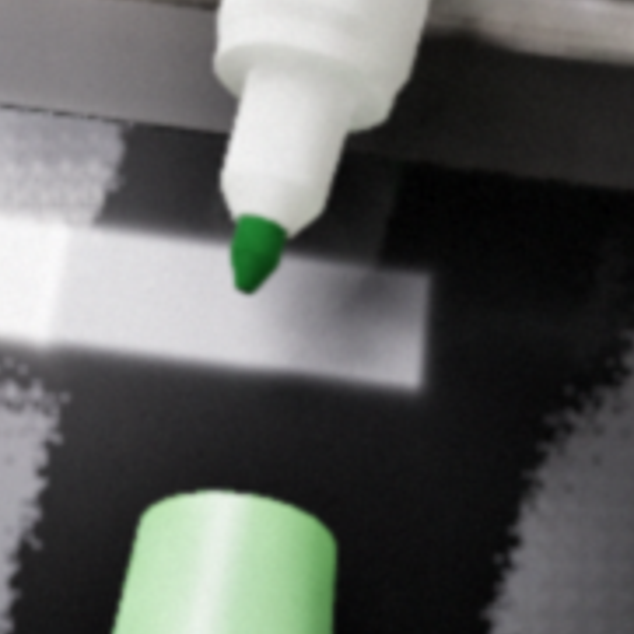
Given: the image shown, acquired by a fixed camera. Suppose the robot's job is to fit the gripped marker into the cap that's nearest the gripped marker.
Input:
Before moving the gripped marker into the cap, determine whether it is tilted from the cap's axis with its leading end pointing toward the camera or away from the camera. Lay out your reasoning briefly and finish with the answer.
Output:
Leading end at (244, 291)
20 mm back along its center line: (304, 79)
If it were straight, that would be at (270, 104)
The difference has a component of 36.6 px toward the camera
At about 7.29 px/mm, that's 36.6 / 7.29 = 5.0 mm
Its tail end leans asin(5.0 / 20) = 14° that way, so its leading end points away from the camera
Answer: Away

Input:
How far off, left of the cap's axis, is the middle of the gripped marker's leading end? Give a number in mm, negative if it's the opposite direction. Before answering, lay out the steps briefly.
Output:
Leading end at (244, 291), cap at (237, 538)
Gap along the axis ≈ 23.8 mm
Pushed straight in, it lands at (209, 541)
Its miss has a component of 27.2 px left
Scale that way ≈ 12.6 px/mm
Offset = 27.2 / 12.6 = 2.2 mm
Answer: 2.2

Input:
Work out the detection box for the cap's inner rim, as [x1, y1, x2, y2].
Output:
[149, 496, 325, 578]

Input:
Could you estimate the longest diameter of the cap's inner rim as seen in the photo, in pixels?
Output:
178 px

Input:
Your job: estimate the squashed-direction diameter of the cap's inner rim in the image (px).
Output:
78 px

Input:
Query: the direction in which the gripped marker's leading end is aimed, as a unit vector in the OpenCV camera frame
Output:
[-0.25, 0.95, -0.20]

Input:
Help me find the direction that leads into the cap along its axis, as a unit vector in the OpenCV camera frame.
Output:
[-0.11, 0.89, -0.44]
